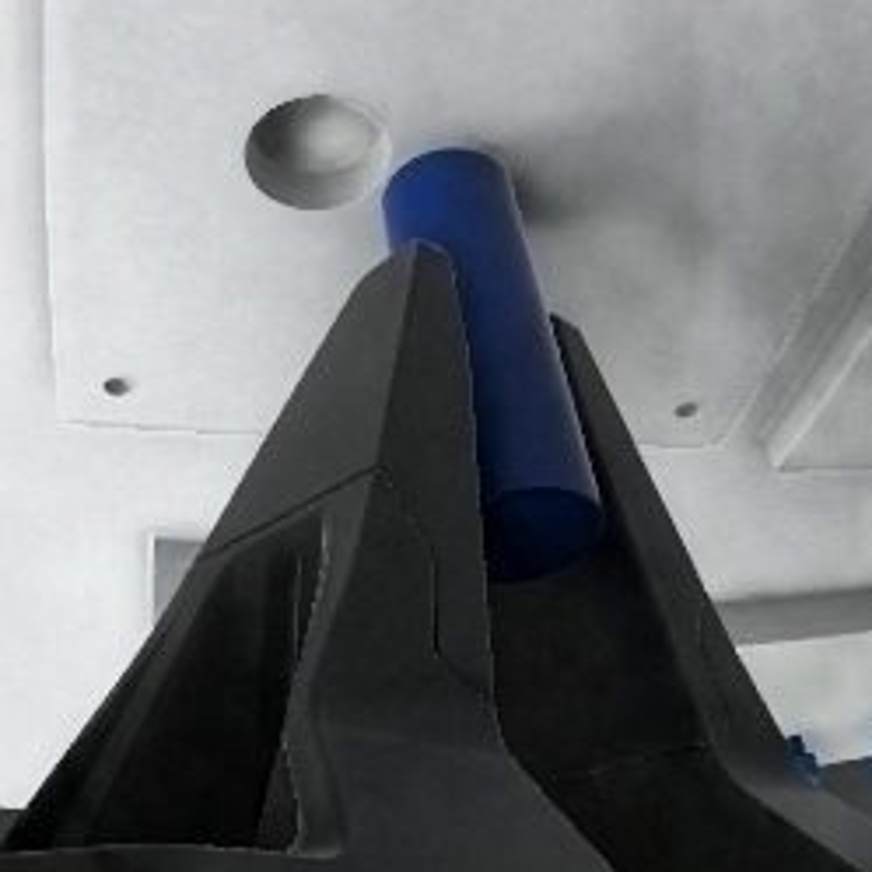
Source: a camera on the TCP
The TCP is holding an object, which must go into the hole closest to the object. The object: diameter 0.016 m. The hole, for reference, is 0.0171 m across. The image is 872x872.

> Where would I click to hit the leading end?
(446, 198)
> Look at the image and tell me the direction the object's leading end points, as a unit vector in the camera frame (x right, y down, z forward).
[-0.17, -0.66, 0.73]
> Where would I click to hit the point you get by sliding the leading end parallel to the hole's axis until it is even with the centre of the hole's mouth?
(444, 185)
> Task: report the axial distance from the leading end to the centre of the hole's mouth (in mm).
2.5 mm
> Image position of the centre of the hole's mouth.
(317, 156)
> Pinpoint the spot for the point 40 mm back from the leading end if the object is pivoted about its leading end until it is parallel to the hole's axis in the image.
(499, 468)
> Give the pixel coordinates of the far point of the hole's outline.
(326, 210)
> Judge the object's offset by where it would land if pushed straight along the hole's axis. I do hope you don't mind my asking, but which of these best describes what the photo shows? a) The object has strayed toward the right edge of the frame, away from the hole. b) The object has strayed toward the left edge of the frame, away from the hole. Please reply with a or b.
a
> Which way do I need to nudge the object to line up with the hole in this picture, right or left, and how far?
Left, 14.9 mm
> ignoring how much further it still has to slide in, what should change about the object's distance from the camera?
make it closer
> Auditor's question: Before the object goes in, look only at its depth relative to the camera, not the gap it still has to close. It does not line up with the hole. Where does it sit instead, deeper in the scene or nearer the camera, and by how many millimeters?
Deeper in the scene, 7.0 mm
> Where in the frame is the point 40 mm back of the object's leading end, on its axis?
(503, 464)
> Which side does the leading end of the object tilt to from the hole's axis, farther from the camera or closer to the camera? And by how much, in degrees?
farther, 1°
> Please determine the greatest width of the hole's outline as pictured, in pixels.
143 px
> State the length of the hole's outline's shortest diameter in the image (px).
113 px
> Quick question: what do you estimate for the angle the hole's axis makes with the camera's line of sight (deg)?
38°
